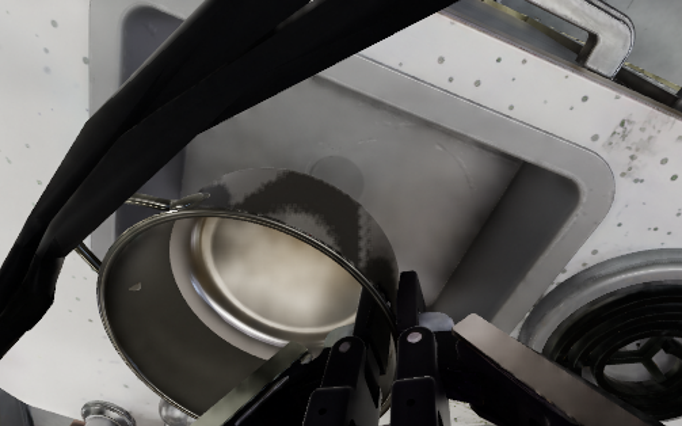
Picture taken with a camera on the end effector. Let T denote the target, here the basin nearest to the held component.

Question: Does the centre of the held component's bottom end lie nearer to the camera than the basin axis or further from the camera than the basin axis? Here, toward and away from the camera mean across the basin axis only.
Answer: further
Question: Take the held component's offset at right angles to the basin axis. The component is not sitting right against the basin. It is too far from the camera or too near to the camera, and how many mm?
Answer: Too far from the camera, by 10.8 mm.
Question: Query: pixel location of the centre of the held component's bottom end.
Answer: (289, 266)
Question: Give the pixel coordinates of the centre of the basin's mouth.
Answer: (319, 238)
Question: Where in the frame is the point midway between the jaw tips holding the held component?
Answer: (395, 291)
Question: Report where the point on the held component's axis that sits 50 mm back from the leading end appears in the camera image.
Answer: (256, 331)
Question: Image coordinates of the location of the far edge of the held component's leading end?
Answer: (268, 330)
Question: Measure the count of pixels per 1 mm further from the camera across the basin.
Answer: 1.5
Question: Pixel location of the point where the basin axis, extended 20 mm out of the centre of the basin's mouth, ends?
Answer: (313, 258)
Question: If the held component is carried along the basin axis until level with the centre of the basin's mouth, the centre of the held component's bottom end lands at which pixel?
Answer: (297, 247)
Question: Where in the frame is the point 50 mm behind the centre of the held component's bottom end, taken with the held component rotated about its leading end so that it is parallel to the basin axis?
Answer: (264, 332)
